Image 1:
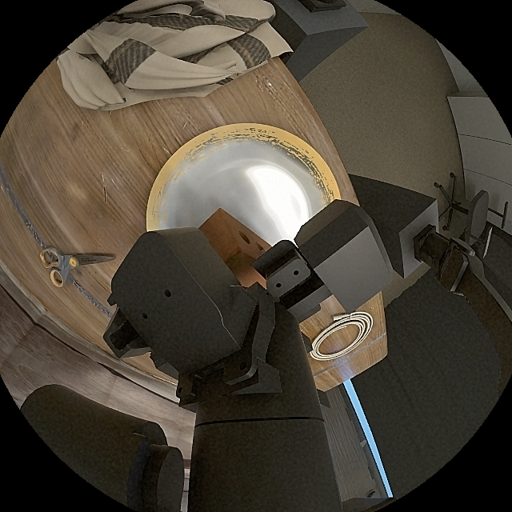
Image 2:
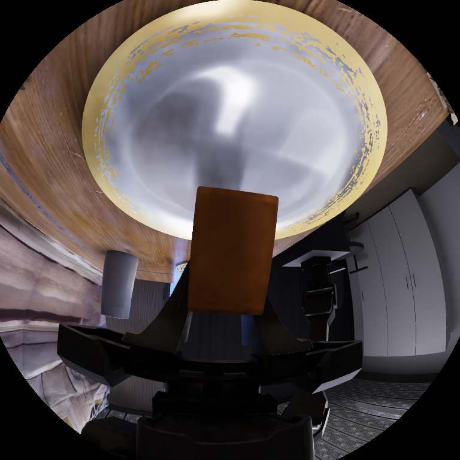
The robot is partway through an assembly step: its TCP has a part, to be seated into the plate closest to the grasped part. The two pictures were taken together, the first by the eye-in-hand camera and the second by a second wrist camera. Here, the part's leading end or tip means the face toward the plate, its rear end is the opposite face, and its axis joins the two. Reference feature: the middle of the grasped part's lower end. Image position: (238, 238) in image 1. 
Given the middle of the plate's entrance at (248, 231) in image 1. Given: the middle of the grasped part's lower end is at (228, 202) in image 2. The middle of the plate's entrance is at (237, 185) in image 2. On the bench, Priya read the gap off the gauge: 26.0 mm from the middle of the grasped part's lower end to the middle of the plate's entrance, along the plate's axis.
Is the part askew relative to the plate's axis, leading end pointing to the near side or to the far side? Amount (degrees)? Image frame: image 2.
Near side, 28°

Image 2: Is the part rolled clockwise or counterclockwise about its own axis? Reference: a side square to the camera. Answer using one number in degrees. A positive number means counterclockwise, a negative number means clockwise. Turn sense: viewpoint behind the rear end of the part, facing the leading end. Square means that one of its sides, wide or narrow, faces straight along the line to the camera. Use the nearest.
-5

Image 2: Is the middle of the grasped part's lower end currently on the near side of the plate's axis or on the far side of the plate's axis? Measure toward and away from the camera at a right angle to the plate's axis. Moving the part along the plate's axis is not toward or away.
Near side

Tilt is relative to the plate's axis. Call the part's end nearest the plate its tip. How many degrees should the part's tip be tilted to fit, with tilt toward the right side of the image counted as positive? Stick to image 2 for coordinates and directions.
-7°

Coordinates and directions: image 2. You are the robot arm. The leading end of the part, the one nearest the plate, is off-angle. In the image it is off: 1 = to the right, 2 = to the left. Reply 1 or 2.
1

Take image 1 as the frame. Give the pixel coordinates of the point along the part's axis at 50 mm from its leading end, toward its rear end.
(256, 275)

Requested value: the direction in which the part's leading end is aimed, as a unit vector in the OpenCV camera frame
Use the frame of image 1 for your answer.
[-0.40, -0.74, 0.54]

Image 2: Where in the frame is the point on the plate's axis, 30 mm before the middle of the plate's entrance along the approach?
(238, 216)

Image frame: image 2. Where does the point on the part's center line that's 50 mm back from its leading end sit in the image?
(220, 274)

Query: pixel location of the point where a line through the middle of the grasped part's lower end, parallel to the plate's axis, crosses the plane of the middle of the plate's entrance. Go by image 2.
(228, 174)

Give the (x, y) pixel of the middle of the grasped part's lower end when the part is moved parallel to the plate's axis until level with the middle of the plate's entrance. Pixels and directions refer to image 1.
(237, 230)

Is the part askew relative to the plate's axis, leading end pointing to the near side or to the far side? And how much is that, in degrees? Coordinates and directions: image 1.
Near side, 27°

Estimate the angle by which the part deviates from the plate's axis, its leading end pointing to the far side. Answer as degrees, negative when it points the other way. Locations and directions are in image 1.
-27
